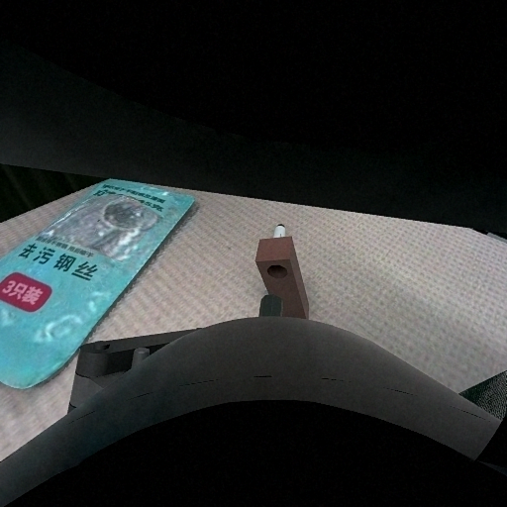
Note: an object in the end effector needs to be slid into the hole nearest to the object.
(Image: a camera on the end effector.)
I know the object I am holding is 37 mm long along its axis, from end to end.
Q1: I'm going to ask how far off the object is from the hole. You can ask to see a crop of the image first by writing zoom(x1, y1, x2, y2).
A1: zoom(240, 230, 340, 330)
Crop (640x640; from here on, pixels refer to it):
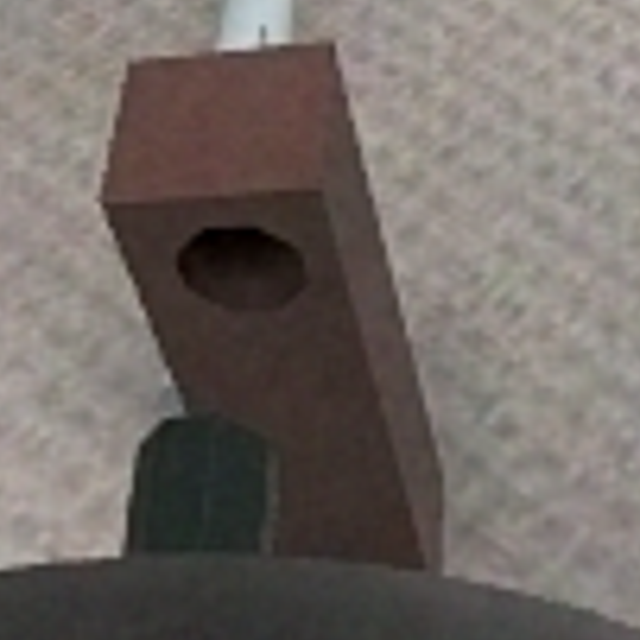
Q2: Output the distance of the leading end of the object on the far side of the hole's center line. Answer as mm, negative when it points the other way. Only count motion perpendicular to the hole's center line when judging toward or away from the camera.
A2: -3.7
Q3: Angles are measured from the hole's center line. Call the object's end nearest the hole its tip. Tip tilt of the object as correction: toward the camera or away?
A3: As correction, the tip should be tilted 7° toward the camera.
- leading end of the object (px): [207, 459]
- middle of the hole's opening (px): [241, 269]
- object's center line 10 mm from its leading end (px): [199, 530]
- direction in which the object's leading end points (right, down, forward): [0.14, -0.63, 0.76]
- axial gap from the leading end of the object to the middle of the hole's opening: 31.2 mm
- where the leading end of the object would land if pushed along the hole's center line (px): [236, 249]
